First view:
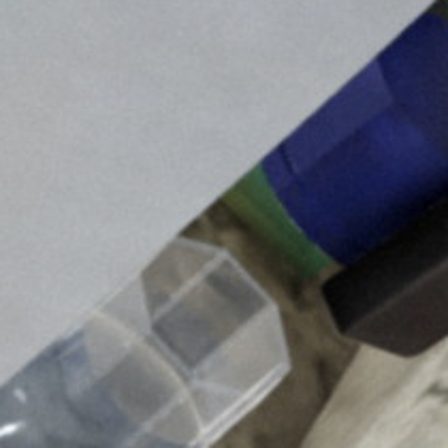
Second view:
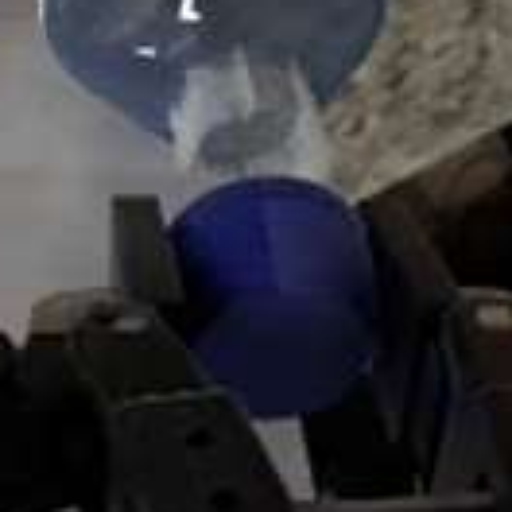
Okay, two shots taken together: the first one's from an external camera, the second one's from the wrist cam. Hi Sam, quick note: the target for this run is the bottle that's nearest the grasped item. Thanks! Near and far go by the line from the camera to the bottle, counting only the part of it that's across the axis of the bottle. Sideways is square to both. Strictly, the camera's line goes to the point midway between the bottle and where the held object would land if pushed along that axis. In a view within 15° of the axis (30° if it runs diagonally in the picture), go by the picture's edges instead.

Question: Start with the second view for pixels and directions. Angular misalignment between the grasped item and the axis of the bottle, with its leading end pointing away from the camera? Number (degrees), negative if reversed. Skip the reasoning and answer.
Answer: 3

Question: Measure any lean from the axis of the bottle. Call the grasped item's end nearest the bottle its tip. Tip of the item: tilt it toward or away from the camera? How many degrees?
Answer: Toward, 3°

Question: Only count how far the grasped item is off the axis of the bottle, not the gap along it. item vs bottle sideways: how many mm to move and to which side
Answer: 2.3 mm, right

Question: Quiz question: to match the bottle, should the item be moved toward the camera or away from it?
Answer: Away from it
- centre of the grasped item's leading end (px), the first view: (345, 186)
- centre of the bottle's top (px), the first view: (211, 317)
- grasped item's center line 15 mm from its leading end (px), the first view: (420, 121)
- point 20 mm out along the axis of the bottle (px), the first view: (303, 236)
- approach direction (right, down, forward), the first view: [-0.58, 0.52, 0.63]
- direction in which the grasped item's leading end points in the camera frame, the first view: [-0.61, 0.53, 0.59]
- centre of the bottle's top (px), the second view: (256, 164)
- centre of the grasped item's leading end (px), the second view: (261, 256)
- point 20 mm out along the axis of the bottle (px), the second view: (274, 245)
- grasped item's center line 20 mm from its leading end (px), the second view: (279, 352)
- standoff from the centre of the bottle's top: 26.5 mm
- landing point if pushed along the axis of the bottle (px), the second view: (239, 146)
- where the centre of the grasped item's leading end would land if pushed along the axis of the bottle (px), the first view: (223, 294)
